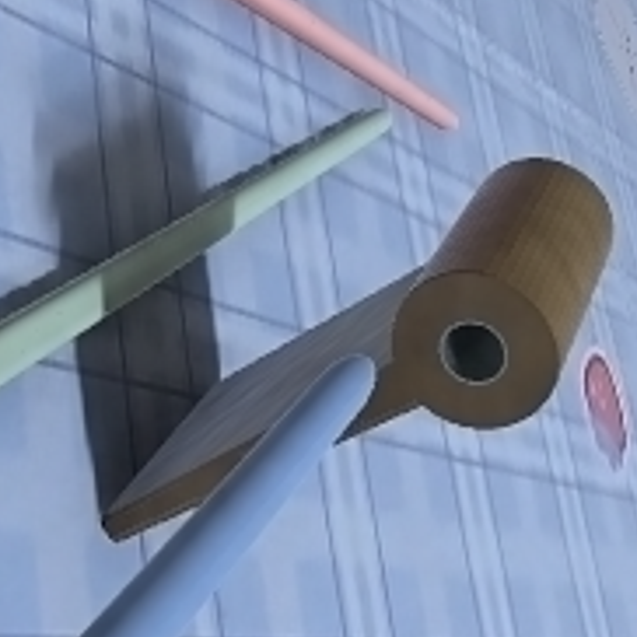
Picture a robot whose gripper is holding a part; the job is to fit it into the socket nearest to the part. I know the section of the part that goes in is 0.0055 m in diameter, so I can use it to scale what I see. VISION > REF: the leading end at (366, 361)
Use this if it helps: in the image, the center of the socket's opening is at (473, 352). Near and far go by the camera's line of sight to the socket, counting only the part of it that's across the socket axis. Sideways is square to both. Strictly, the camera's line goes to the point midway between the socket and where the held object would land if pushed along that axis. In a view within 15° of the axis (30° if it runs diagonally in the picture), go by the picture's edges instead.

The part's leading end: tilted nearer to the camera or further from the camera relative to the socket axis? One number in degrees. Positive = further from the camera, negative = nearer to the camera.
-4
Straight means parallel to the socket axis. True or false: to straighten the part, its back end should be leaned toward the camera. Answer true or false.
true
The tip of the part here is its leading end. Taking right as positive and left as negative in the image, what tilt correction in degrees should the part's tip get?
-4°
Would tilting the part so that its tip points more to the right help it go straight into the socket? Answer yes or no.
no
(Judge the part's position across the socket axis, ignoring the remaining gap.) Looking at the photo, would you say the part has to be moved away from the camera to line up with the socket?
Yes
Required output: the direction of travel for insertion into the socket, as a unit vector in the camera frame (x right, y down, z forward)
[0.32, -0.31, 0.89]
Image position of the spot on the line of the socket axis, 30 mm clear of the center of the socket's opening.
(401, 488)
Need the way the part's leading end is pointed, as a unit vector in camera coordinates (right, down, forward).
[0.41, -0.32, 0.85]
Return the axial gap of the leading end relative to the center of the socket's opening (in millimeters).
18.5
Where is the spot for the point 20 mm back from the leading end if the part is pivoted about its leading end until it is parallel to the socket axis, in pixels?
(302, 457)
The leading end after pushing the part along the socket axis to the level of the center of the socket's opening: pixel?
(414, 290)
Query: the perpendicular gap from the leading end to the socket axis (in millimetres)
9.8
